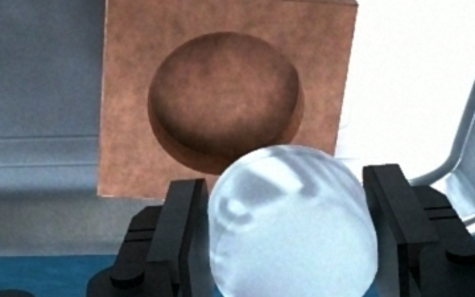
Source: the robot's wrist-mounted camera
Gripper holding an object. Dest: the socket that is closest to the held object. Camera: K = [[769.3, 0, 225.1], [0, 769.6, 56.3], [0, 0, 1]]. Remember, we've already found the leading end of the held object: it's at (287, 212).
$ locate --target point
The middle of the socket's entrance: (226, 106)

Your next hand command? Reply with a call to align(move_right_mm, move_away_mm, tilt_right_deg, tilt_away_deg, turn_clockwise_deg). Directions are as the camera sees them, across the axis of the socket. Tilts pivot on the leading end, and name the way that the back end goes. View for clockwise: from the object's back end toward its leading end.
align(-9.5, -12.0, 4, -2, 0)
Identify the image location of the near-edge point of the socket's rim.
(213, 32)
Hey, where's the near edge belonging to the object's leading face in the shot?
(277, 142)
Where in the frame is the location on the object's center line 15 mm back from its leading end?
(291, 259)
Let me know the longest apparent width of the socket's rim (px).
158 px
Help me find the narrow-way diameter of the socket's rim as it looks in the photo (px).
143 px
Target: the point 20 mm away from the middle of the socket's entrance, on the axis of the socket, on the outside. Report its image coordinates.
(229, 144)
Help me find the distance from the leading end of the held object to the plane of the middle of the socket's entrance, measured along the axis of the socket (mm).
30 mm
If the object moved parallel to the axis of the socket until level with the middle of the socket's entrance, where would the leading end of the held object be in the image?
(273, 145)
